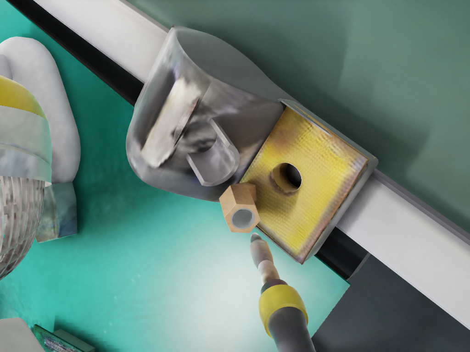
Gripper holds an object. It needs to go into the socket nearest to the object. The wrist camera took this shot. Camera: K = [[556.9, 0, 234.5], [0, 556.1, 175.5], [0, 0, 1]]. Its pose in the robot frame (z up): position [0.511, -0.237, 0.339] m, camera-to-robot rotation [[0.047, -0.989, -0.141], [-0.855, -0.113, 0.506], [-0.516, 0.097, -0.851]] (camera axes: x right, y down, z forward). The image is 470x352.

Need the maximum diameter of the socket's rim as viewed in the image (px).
22
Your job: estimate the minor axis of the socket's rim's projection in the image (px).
18
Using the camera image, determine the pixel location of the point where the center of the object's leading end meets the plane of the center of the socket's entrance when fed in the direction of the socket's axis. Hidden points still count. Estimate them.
(247, 217)
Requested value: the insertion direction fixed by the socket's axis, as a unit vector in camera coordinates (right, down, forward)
[-0.15, -0.43, 0.89]
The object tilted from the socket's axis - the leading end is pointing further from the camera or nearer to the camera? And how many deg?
5° further
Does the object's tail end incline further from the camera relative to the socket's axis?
no
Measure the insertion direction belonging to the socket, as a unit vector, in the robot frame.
[0.29, 0.63, -0.72]
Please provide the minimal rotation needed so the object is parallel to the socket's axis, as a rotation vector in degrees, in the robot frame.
[2, -4, -3]
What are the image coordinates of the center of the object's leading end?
(253, 234)
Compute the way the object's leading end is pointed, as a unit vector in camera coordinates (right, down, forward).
[-0.13, -0.35, 0.93]
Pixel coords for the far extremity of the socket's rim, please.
(245, 227)
